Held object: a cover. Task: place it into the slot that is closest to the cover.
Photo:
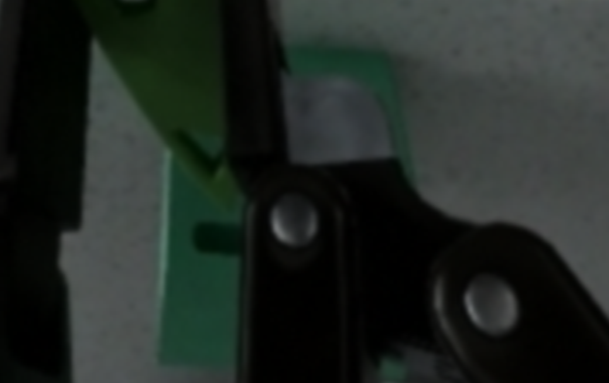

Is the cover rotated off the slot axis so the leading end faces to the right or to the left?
right

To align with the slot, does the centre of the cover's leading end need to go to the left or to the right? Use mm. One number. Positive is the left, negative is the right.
-1.3

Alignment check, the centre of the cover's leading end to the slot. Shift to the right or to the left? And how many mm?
1.3 mm right

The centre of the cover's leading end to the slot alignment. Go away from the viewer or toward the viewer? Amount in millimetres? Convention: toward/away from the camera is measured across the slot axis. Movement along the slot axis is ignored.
3.6 mm away

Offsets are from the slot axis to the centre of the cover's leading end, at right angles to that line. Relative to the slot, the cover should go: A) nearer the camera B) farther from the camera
B

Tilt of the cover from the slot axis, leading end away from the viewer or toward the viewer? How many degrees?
6° away

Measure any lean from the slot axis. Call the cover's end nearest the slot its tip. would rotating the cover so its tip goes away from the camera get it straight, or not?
no

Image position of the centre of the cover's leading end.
[228, 203]

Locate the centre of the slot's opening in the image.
[230, 239]

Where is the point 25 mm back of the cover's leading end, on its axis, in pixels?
[207, 131]

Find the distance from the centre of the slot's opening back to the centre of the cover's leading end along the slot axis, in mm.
18.3

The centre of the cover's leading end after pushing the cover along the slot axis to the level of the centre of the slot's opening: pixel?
[221, 255]
